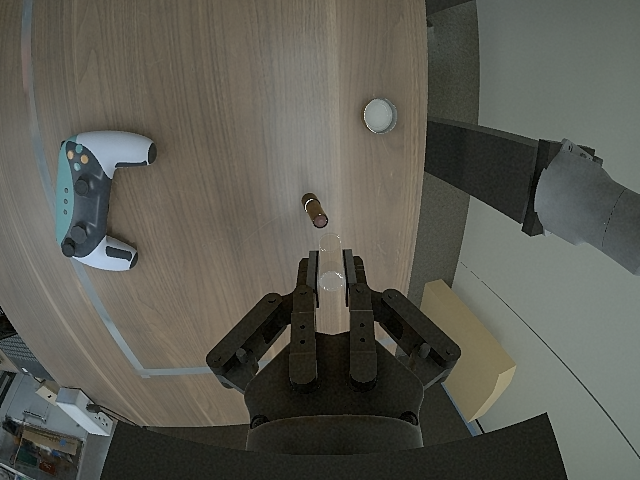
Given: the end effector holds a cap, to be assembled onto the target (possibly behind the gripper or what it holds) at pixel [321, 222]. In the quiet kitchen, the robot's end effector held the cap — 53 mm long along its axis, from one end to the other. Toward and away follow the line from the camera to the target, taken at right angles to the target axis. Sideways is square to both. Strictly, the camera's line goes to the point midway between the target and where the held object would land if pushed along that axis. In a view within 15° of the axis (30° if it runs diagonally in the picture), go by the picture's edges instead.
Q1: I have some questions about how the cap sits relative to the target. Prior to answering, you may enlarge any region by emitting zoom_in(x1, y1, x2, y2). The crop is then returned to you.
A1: zoom_in(280, 190, 380, 290)
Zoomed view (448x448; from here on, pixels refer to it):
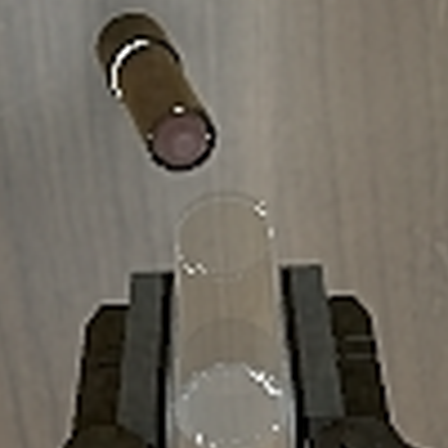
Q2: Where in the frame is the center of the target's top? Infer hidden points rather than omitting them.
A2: [185, 146]
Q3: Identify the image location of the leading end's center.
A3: [224, 231]
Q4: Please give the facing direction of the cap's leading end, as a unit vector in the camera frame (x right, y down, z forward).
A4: [0.01, -0.50, 0.86]
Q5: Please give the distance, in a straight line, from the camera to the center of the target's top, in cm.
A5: 25.7 cm
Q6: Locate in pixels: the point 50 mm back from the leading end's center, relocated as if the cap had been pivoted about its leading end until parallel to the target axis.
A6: [306, 385]
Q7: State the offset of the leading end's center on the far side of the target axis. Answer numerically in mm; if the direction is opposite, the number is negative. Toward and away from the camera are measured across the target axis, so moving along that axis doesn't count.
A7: 2.8
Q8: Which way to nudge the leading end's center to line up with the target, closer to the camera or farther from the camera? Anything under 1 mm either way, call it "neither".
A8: Closer
